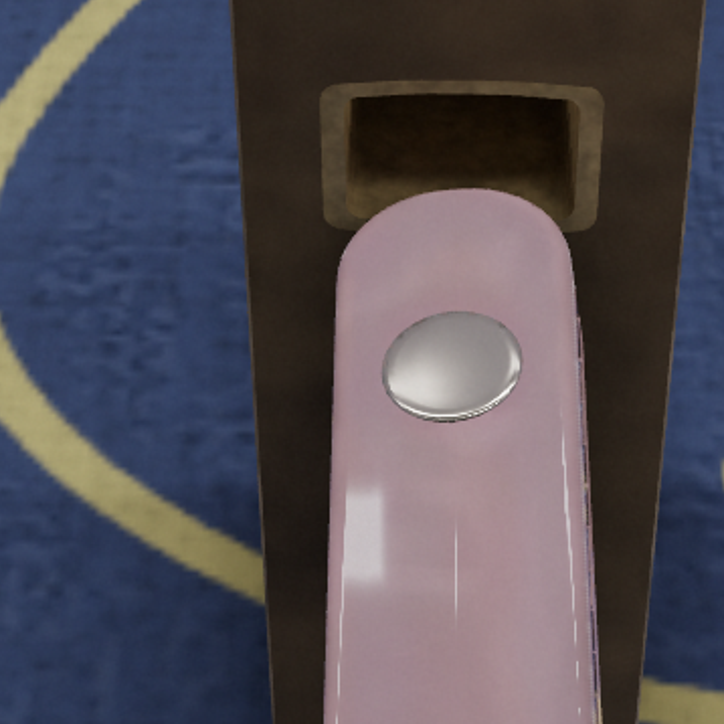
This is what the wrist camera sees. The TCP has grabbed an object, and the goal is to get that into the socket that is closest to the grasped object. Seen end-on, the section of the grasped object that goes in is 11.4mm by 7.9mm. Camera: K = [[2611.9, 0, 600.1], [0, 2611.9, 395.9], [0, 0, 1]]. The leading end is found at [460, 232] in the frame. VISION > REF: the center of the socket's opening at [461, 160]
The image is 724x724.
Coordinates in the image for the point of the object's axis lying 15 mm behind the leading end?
[463, 474]

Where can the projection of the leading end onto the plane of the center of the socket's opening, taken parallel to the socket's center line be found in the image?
[459, 134]

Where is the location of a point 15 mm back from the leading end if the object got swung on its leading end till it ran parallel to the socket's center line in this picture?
[462, 445]

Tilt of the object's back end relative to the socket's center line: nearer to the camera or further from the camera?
Further

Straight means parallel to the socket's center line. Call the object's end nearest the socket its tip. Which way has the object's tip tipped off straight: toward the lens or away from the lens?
Toward the lens, by 8°.

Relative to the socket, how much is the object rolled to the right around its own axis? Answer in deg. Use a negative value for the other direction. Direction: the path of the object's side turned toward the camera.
-8

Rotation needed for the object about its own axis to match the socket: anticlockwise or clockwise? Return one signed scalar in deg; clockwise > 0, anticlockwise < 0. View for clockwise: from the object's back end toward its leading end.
8

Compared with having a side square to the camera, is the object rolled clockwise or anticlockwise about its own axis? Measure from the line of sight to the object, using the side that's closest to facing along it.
Anticlockwise

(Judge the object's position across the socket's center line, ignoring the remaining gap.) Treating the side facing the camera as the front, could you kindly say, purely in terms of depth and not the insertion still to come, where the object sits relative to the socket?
In front of it

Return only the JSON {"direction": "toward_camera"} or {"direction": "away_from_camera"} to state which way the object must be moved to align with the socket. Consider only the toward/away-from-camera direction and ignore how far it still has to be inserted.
{"direction": "away_from_camera"}
